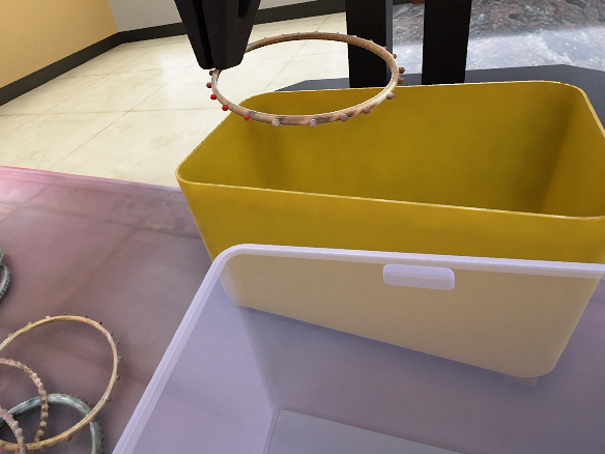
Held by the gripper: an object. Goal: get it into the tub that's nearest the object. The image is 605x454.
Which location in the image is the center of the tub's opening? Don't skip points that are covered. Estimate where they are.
(366, 132)

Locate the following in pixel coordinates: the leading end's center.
(300, 75)

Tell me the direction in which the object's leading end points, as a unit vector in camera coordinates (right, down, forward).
[0.14, 0.75, 0.64]

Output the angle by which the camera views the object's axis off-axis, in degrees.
62.2

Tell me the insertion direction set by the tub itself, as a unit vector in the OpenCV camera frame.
[0.23, 0.84, 0.49]

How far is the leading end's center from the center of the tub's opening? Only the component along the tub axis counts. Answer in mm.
29.2 mm

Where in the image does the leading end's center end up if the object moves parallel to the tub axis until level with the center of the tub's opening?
(310, 157)

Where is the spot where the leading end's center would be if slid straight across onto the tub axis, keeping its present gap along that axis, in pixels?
(363, 51)

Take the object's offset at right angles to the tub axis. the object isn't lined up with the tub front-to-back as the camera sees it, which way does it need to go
back, away from the camera

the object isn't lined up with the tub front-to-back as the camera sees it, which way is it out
forward, toward the camera

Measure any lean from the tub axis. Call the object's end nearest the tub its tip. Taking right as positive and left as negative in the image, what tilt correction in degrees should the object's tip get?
6.9°

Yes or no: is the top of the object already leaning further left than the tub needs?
no

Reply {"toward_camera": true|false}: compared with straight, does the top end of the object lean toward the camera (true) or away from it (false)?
{"toward_camera": true}

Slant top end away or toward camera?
away

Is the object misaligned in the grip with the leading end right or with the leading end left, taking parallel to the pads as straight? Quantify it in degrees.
Unclear from this view: somewhere between 13.0° left and 16.0° right. A closer look or another angle would help.

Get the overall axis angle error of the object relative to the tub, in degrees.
11.3
